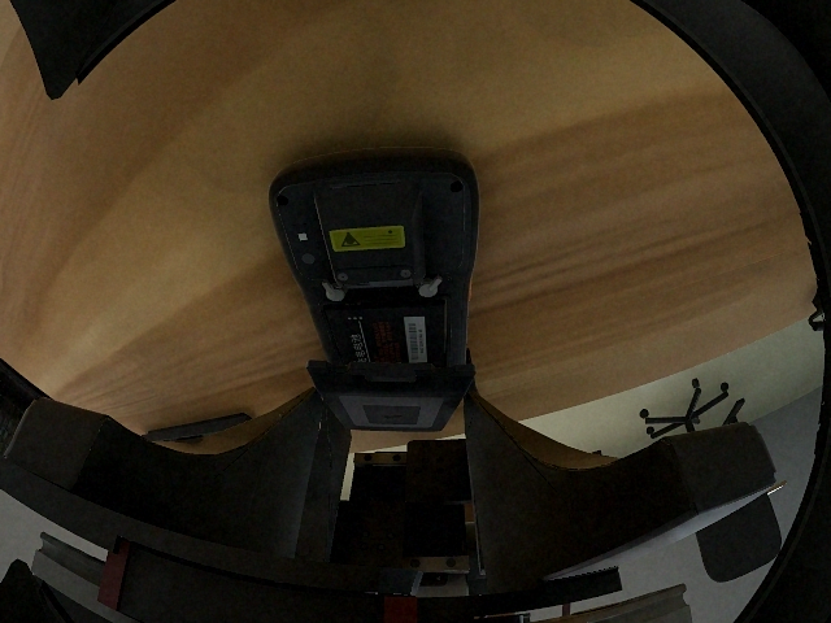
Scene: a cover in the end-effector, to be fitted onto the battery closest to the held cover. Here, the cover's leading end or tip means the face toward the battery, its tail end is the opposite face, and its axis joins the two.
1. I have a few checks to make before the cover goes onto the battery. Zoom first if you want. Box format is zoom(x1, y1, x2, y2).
zoom(290, 240, 530, 480)
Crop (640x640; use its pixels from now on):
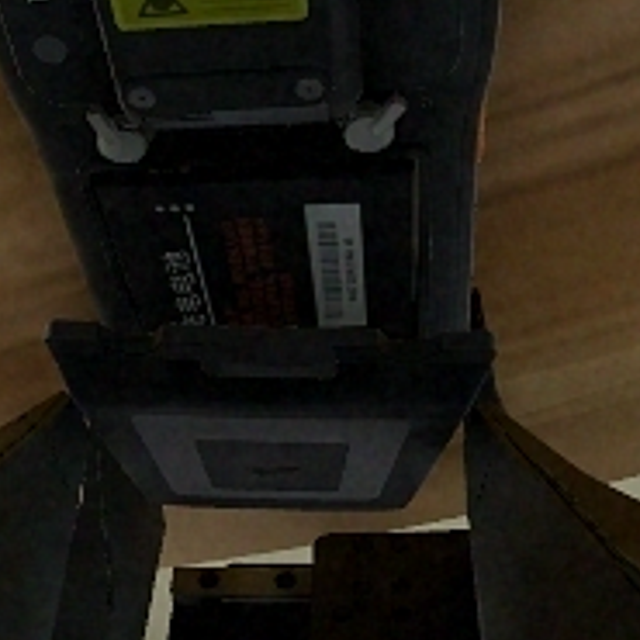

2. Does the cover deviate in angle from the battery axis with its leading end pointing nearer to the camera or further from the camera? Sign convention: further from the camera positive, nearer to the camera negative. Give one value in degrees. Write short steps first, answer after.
If it were straight, the cover would be seen about 61° from end-on
It's seen about 75° from end-on
Its tail end leans 75 - 61 = 14° further from the camera, so its leading end points nearer to the camera
Answer: -14

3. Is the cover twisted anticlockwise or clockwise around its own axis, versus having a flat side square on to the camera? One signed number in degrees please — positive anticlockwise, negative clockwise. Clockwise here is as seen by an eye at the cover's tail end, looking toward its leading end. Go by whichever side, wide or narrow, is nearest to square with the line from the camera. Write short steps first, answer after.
Across its leading end, its midline runs from (100, 412) to (450, 421)
Square to the camera, that would run from (99, 411) to (450, 422)
So it's rolled about 1° anticlockwise
Answer: +1

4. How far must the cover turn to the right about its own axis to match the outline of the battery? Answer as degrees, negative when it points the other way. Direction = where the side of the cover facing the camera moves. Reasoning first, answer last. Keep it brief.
Across its leading end, its midline runs from (100, 412) to (450, 421)
Matched to the battery, that would run from (104, 416) to (452, 416)
So it's rolled about 6° to the right
Answer: -6

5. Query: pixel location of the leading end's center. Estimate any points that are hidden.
(274, 418)

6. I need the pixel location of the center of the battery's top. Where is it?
(274, 322)

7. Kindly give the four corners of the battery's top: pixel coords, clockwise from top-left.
(89, 188), (415, 175), (414, 419), (176, 424)

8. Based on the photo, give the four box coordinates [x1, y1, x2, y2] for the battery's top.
[89, 175, 415, 424]

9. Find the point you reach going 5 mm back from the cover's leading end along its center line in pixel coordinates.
(274, 447)

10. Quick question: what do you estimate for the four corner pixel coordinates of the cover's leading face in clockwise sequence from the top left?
(39, 316), (503, 329), (418, 475), (138, 468)

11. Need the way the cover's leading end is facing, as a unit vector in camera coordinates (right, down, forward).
[0.01, -0.88, 0.48]

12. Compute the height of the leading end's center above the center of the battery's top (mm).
18.4 mm

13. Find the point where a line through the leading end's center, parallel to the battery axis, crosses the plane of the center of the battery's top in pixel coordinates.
(278, 329)

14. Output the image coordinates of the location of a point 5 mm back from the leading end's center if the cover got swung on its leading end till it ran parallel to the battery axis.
(273, 444)
